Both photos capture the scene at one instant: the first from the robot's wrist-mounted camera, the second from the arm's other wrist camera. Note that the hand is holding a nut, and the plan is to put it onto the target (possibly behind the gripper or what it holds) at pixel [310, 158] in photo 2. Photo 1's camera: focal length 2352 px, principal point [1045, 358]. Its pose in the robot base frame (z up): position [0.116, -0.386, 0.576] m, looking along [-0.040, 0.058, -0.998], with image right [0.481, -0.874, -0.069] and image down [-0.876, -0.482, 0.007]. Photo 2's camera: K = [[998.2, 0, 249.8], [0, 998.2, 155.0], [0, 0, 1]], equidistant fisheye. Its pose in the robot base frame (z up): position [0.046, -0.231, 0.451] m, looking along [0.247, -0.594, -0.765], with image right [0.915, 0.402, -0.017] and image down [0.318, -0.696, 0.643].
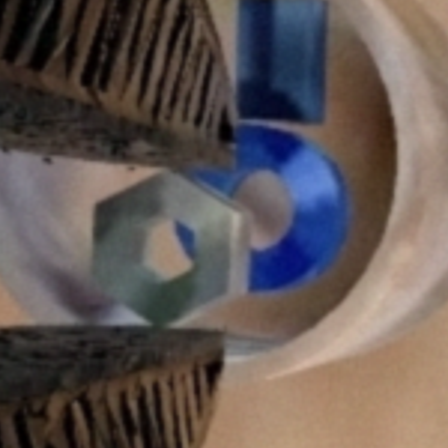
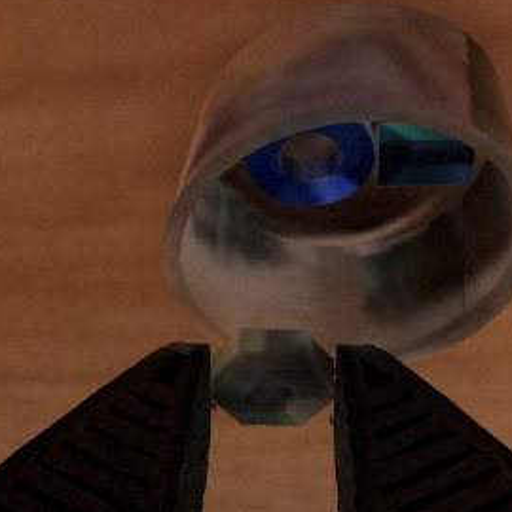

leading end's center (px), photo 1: [182, 248]
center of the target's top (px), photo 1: [253, 208]
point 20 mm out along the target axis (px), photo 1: [159, 195]
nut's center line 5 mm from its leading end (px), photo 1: [161, 248]
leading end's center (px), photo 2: [272, 359]
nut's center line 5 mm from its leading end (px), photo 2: [271, 399]
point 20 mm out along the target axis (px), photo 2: [315, 279]
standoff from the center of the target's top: 26.7 mm
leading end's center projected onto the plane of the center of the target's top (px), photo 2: [272, 191]
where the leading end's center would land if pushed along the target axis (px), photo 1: [304, 260]

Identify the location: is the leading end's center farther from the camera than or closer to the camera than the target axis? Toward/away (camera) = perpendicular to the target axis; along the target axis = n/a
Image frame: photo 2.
farther

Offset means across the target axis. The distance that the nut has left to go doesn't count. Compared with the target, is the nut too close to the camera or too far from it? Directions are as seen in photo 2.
Too far

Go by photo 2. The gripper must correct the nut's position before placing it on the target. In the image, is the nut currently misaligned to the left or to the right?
To the left

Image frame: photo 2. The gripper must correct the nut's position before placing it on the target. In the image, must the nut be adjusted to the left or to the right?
To the right

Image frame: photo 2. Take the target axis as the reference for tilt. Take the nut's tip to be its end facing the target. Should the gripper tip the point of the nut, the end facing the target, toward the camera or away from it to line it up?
Away from it

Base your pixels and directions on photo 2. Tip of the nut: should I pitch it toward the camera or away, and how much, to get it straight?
Away, 5°

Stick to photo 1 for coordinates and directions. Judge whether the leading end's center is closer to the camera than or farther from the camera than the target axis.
closer

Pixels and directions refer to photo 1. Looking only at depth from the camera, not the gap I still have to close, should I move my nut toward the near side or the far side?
Toward the far side.

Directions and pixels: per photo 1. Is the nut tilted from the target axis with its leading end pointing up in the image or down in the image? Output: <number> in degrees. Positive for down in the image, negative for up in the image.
-1
